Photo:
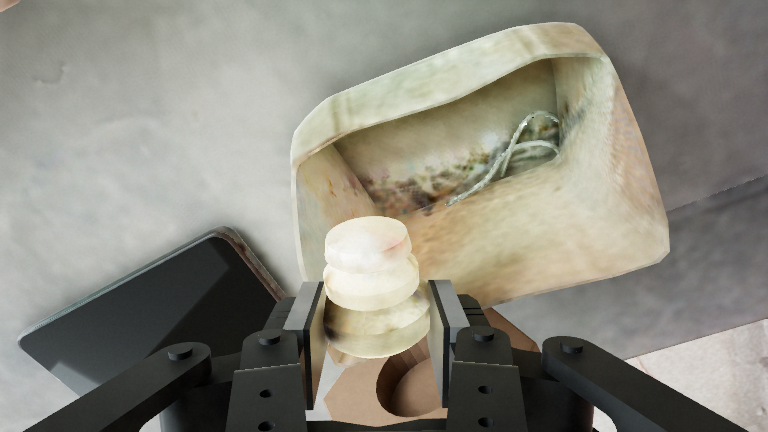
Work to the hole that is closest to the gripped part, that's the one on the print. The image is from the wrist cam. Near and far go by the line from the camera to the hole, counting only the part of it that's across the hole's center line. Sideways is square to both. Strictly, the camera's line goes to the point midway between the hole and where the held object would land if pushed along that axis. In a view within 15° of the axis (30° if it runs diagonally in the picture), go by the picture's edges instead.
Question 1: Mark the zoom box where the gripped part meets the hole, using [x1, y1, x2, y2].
[160, 42, 550, 432]
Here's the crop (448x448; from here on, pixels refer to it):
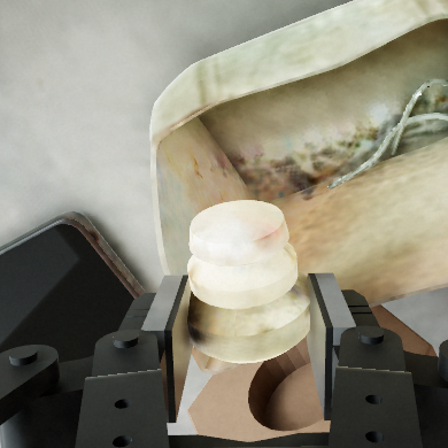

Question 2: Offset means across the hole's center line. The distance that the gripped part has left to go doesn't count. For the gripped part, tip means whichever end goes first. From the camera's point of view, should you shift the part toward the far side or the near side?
The far side

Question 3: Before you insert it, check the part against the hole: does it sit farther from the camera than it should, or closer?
Closer

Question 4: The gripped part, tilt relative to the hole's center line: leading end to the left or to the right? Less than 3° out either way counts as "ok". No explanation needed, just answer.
left

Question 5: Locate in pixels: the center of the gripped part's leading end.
(250, 329)

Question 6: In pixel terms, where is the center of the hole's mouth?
(300, 379)

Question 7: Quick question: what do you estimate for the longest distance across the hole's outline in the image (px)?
118

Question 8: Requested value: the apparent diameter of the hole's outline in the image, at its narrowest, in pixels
83

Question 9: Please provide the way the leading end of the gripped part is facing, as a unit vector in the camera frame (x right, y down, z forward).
[0.10, 0.90, 0.42]

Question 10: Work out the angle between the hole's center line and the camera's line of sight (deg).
47

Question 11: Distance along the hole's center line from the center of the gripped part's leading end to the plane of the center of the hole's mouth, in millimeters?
44.8 mm

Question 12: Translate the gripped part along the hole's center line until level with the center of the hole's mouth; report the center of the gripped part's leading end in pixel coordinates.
(314, 427)

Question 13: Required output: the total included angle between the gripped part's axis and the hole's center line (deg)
21
